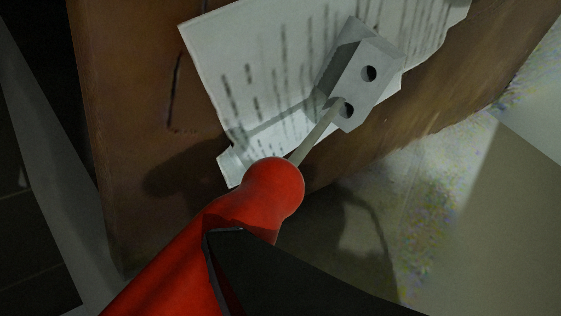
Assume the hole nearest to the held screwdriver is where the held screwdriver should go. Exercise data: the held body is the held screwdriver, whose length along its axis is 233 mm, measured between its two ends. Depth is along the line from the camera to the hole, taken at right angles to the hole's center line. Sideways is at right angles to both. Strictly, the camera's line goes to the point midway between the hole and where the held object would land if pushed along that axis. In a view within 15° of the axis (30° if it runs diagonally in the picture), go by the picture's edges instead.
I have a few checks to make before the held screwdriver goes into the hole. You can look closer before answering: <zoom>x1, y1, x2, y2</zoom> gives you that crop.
<zoom>280, 40, 380, 140</zoom>
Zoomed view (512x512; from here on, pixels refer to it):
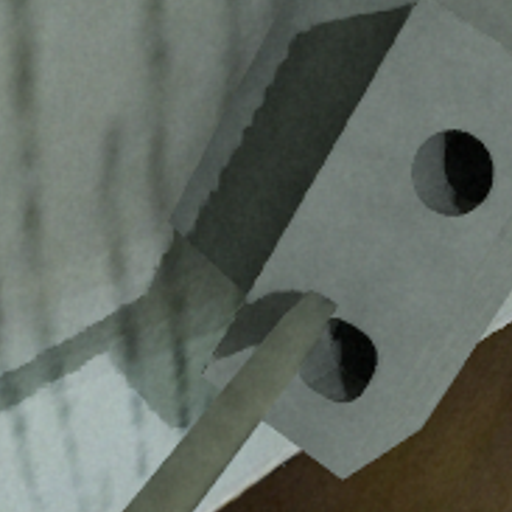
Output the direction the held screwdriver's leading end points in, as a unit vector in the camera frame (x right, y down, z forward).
[0.35, -0.40, 0.85]
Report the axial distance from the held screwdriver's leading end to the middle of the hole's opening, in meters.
0.0044
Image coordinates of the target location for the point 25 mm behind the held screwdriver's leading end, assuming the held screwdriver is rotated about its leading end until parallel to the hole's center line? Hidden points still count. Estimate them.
(248, 334)
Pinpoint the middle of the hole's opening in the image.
(336, 360)
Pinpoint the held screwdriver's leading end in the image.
(325, 299)
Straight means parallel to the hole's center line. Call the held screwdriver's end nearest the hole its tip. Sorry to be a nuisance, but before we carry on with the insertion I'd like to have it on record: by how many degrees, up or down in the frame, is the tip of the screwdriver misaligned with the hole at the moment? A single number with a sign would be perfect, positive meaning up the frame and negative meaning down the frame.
+10°
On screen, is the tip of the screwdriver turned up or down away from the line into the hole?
up
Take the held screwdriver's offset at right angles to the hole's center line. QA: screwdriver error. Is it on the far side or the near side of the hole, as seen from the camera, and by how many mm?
Near side, 4.2 mm
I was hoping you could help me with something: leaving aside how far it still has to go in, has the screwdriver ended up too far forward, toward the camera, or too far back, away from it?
forward
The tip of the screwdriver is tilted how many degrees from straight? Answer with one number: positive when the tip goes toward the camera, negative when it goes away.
-6°
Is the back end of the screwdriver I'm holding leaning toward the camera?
Yes.
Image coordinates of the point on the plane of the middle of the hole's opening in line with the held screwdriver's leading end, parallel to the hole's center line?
(337, 293)
